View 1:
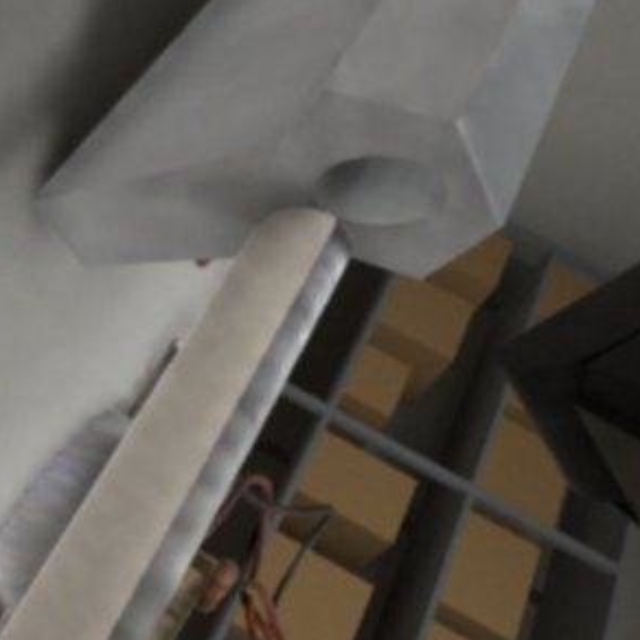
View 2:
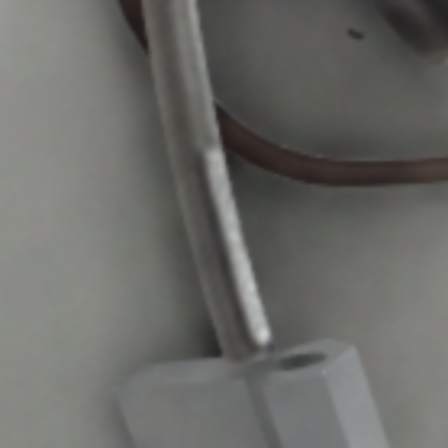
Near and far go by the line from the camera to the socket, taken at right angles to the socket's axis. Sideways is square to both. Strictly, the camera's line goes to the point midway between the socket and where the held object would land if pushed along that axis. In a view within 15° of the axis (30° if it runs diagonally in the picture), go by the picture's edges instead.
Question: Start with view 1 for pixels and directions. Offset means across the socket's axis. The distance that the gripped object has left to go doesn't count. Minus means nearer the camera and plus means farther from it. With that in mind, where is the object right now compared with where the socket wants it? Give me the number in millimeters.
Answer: +7.1 mm
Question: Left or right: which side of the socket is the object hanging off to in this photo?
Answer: left
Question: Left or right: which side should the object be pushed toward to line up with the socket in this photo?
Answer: right
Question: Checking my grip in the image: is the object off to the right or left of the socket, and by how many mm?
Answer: Left, 3.7 mm
